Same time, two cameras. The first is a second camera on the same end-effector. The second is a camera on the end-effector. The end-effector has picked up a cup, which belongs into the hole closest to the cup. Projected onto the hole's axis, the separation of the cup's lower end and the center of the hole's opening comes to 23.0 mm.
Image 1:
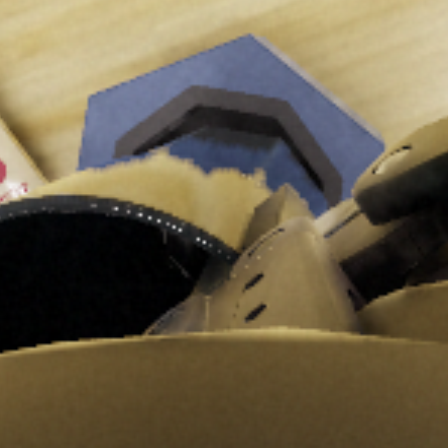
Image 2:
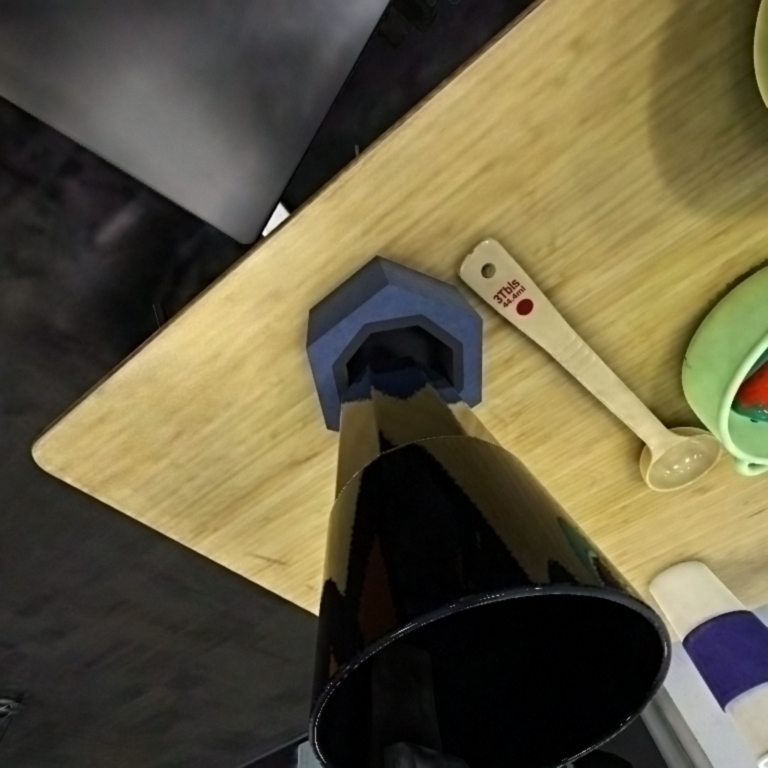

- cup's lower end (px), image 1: (231, 221)
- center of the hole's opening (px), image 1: (221, 207)
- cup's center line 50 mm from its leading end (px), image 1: (194, 280)
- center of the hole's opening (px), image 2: (400, 377)
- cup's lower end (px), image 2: (396, 405)
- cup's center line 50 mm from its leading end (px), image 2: (416, 468)
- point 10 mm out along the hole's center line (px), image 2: (403, 387)
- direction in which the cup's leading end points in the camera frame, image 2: [-0.13, -0.44, 0.89]
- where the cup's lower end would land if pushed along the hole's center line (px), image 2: (389, 381)
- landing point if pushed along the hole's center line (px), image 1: (241, 208)

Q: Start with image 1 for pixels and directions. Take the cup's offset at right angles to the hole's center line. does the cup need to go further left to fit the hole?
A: yes

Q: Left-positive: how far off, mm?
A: -6.1 mm

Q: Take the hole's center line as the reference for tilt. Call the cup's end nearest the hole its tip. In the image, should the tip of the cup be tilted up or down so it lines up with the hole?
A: down

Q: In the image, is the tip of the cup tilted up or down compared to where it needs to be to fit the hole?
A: up

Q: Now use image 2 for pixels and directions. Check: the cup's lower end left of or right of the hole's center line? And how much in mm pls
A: left, 6.1 mm

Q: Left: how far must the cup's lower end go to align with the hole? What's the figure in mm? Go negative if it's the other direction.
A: -6.1
